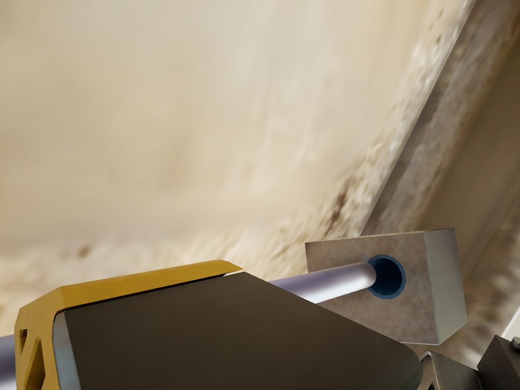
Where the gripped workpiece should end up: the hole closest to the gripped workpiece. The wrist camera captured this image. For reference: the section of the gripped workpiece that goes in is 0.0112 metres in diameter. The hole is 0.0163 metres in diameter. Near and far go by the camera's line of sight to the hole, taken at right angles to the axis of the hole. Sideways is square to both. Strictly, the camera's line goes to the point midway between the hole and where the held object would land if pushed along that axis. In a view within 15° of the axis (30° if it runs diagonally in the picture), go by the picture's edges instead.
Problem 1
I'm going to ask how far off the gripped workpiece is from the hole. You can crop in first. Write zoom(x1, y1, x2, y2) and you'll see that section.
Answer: zoom(300, 190, 430, 320)
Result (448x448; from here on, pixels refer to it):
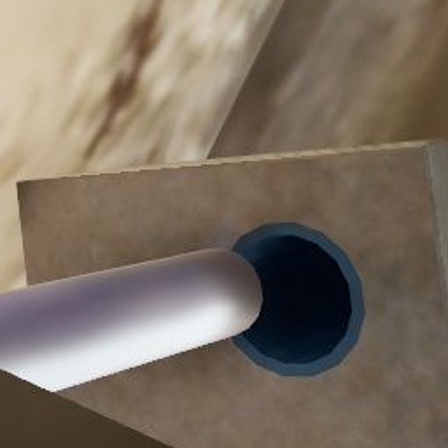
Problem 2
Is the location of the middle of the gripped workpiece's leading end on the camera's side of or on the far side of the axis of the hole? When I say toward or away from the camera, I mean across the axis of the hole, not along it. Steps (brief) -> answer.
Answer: Leading end at (221, 291), hole at (288, 299)
Gap along the axis ≈ 3.2 mm
Pushed straight in, it lands at (232, 288)
Its miss has a component of 49.9 px away from the camera
Scale that way ≈ 7.08 px/mm
Offset = 49.9 / 7.08 = 7.0 mm
Final answer: Far side
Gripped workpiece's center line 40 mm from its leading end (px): (59, 334)
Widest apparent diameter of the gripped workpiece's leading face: 90 px
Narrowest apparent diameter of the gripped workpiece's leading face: 78 px
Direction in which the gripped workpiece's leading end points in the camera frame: [0.63, 0.02, 0.78]
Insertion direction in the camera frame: [0.62, 0.02, 0.78]
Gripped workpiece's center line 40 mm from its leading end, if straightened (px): (61, 336)
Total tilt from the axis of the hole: 1 degree
